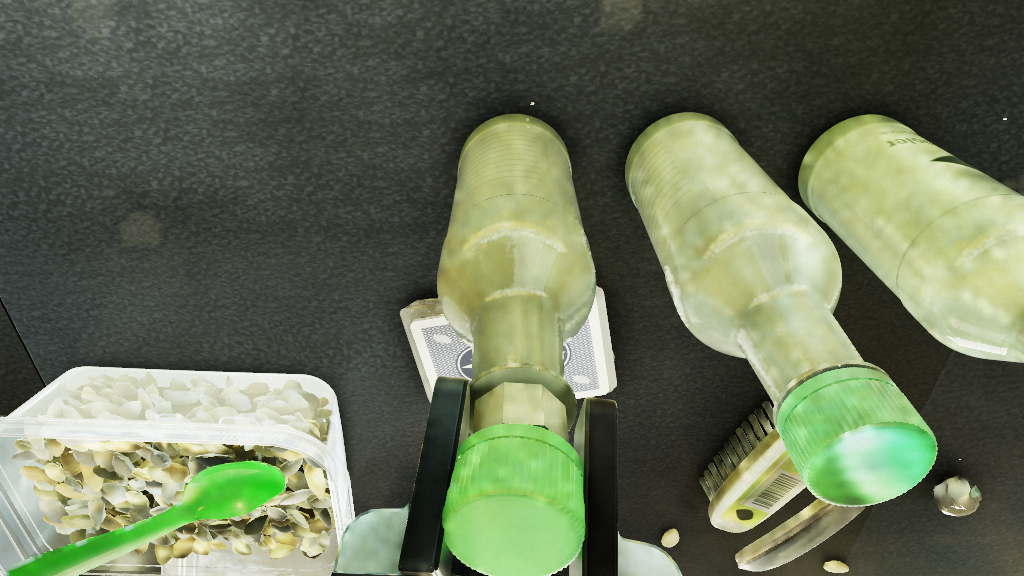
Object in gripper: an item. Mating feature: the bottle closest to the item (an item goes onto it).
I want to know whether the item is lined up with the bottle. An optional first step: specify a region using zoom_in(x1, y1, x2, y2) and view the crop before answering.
zoom_in(410, 346, 640, 576)
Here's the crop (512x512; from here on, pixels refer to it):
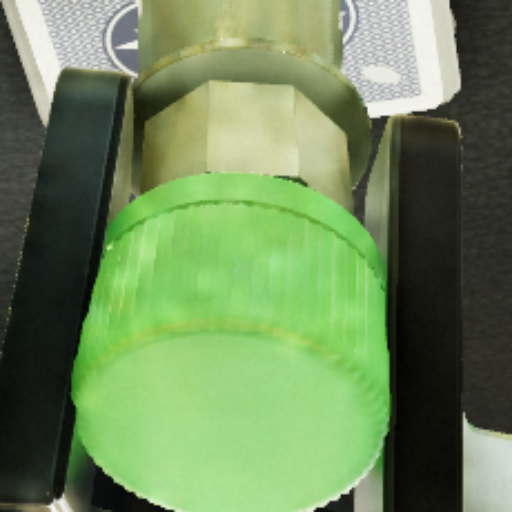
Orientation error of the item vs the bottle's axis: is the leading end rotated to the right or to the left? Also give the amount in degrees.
right, 4.6°
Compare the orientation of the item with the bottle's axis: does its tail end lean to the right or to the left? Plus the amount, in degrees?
left, 4.6°
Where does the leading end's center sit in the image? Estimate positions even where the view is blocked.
[240, 279]
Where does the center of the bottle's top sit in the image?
[242, 251]
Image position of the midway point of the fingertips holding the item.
[255, 132]
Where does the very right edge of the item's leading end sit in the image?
[386, 286]
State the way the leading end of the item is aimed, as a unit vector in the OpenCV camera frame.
[0.08, -0.51, 0.86]
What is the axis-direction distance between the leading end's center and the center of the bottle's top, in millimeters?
3.3 mm
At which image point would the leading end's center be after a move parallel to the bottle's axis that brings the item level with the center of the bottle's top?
[240, 250]
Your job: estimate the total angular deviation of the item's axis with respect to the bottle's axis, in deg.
5.0°
